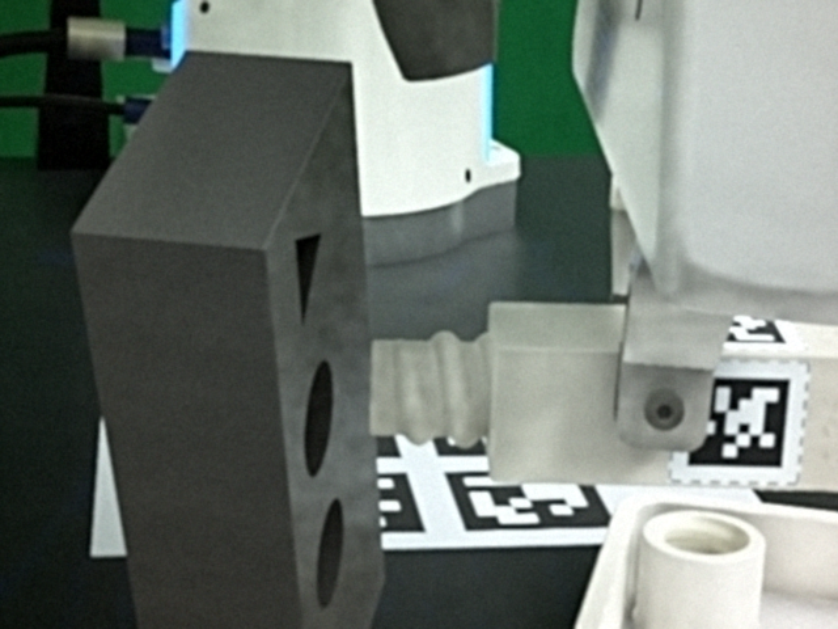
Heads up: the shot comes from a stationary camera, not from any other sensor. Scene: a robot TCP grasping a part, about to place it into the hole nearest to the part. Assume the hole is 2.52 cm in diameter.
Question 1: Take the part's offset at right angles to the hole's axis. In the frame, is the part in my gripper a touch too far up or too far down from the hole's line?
up

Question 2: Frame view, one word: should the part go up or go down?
down

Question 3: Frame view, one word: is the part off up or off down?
up

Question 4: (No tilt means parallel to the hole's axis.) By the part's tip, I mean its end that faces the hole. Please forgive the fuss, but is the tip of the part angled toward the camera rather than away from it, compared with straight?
Yes

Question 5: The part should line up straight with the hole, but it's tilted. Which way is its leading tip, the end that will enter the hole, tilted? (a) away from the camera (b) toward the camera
b

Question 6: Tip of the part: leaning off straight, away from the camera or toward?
Toward

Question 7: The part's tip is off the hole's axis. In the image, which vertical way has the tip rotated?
Down
